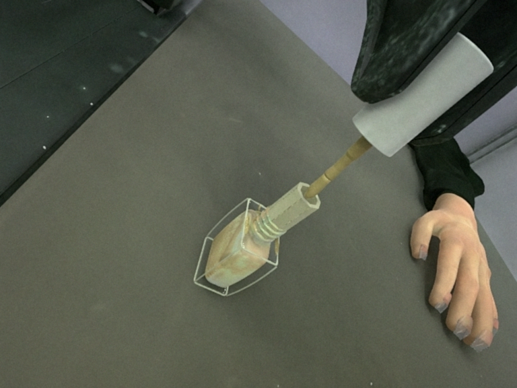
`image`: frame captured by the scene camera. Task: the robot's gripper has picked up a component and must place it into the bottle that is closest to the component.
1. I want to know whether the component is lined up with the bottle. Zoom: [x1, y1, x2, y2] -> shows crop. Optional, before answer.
[280, 120, 400, 240]
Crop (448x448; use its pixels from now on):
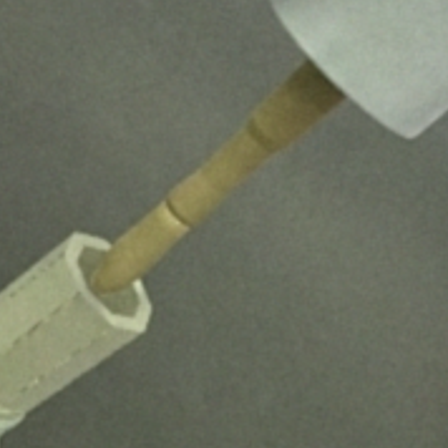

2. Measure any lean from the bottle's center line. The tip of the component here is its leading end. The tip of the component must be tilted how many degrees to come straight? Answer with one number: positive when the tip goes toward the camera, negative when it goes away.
-4°

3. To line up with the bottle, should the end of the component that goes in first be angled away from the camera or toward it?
away
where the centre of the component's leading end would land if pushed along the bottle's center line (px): (82, 298)
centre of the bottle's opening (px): (109, 281)
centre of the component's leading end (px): (98, 286)

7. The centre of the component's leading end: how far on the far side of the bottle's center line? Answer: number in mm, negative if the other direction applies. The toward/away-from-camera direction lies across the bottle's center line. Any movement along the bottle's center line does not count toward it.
-5.9

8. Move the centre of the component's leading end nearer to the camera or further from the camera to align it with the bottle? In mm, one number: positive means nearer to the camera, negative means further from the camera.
-5.9
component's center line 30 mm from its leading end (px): (373, 36)
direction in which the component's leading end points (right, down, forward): [-0.58, 0.62, 0.53]

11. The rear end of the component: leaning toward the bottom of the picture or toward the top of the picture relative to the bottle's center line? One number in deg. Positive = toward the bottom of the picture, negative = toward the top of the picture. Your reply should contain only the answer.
-5
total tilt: 6°
